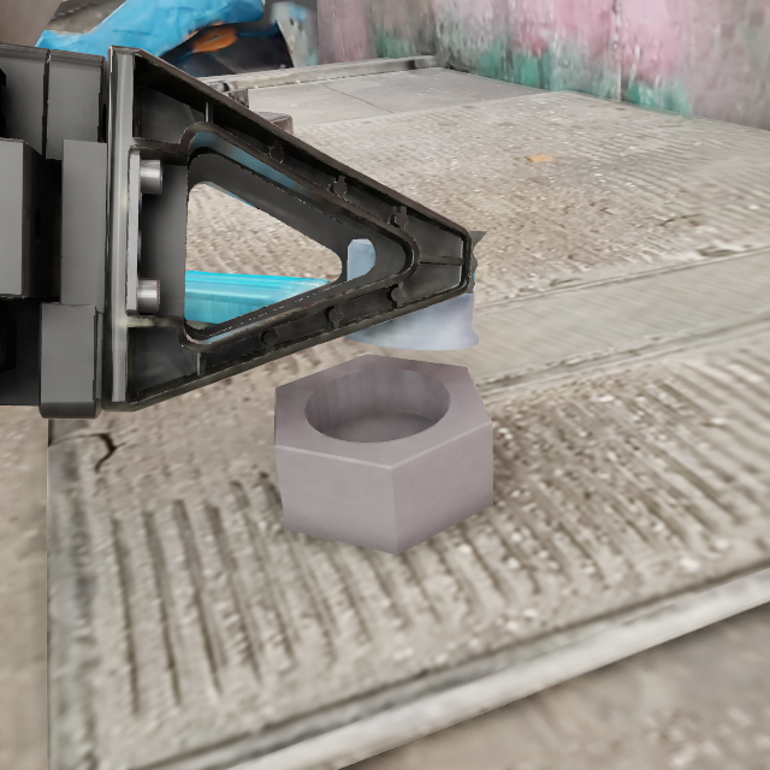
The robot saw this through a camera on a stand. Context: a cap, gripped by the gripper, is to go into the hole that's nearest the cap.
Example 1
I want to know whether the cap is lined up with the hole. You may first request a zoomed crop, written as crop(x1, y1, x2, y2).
crop(250, 150, 670, 570)
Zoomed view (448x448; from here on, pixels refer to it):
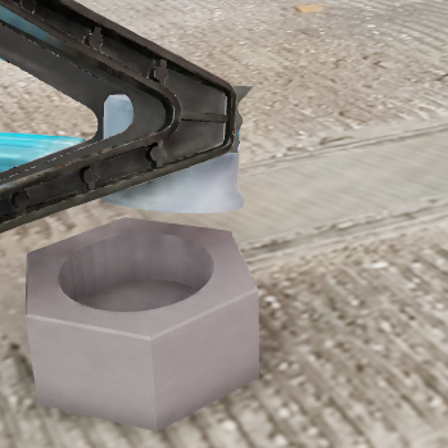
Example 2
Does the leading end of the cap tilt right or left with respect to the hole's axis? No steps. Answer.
Left
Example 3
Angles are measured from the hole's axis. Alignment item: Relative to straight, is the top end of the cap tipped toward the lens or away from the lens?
The top end is tipped 14° away from the lens.
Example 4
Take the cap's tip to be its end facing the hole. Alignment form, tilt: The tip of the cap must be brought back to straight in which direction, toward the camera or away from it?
The tip must be brought back 14° away from the camera.
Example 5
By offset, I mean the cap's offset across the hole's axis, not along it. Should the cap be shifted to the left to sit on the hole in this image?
Yes
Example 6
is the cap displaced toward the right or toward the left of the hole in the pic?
toward the right
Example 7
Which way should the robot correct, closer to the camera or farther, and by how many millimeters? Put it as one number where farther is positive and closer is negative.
-6.7 mm
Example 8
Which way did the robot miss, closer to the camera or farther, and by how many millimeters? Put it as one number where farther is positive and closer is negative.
+6.7 mm
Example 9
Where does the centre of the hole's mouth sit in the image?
(135, 269)
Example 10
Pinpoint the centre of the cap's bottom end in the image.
(170, 198)
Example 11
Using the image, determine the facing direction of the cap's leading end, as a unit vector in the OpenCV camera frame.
[-0.07, 0.97, 0.23]
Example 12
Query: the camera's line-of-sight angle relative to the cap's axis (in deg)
80
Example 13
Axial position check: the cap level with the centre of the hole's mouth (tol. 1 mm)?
No
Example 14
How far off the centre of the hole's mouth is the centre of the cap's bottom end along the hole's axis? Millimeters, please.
13.6 mm
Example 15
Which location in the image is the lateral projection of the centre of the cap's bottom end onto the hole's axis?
(131, 213)
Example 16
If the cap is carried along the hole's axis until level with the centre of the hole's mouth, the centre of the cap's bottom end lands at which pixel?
(173, 252)
